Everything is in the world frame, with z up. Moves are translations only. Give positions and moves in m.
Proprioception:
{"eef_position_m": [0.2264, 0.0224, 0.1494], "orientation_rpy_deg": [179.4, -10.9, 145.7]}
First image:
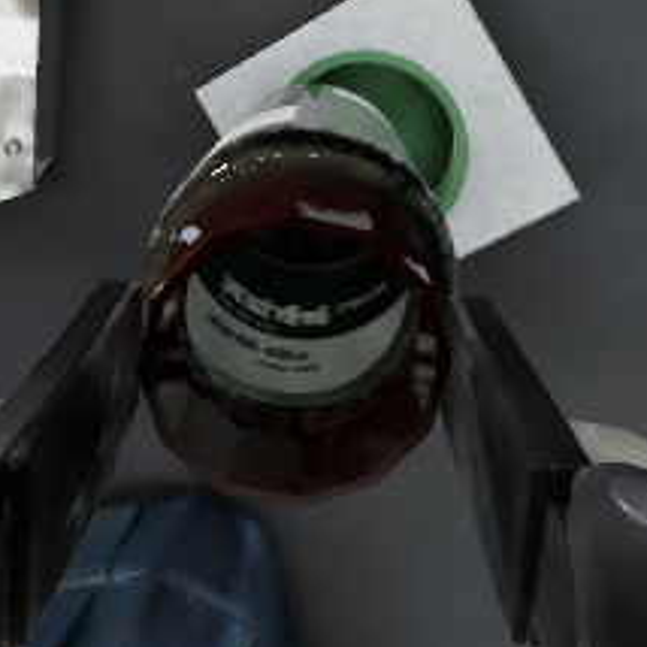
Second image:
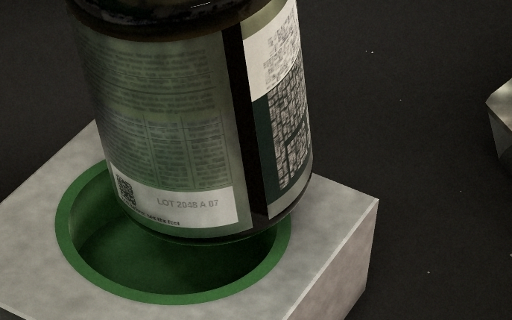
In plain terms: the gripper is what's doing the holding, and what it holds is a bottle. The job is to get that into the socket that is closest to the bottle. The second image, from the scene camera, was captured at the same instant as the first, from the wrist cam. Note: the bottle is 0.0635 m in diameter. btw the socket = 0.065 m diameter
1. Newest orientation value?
[179.4, -10.9, 145.7]
